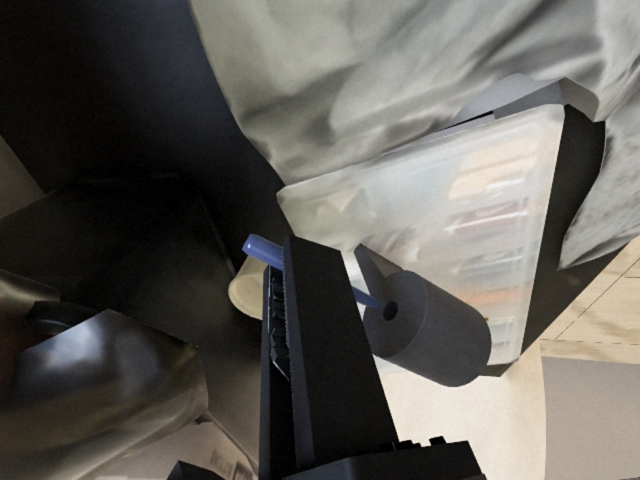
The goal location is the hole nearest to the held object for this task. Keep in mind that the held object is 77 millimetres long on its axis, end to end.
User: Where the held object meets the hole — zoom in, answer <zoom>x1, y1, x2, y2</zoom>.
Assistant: <zoom>330, 260, 430, 360</zoom>
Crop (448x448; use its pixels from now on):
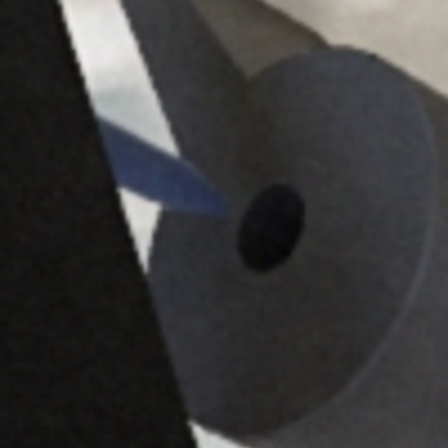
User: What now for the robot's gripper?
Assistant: Move the held object 1.5 mm away from the viewer. Then guide it straight in.
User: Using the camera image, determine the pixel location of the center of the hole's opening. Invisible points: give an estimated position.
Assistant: (270, 227)
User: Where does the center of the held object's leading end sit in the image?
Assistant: (225, 208)
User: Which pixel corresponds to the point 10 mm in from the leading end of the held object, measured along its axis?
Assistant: (158, 176)
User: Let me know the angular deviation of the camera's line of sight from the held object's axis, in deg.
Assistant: 56
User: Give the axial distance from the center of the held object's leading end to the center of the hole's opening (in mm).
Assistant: 8.0
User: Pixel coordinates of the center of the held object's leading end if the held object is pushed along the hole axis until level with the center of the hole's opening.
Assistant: (275, 234)
